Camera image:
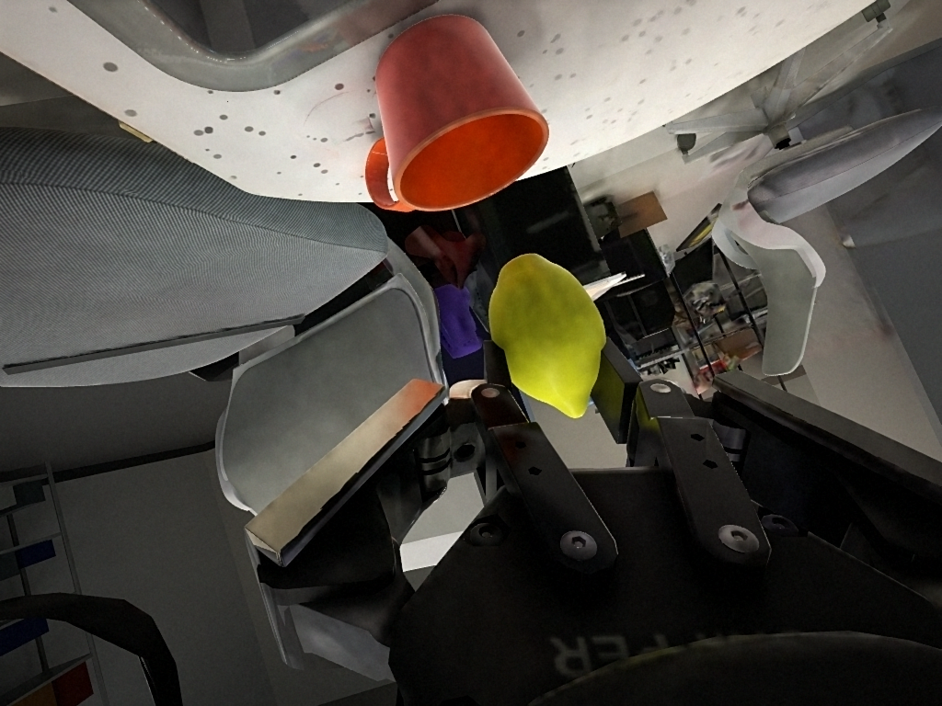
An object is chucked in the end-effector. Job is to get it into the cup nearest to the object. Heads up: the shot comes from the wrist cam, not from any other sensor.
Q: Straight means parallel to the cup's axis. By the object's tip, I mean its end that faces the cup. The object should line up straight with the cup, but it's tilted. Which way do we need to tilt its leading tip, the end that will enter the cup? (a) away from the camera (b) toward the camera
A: a

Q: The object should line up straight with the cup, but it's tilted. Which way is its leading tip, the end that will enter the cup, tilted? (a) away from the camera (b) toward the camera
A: b

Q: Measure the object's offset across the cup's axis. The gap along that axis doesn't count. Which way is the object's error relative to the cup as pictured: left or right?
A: Right

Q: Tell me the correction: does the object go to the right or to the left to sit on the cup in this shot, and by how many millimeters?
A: To the left, 3.4 millimeters

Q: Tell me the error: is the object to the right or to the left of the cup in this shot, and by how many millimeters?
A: To the right, 3.4 millimeters

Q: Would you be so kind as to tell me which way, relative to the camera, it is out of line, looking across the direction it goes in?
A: Away from the camera

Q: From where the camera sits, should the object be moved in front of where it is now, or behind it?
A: in front
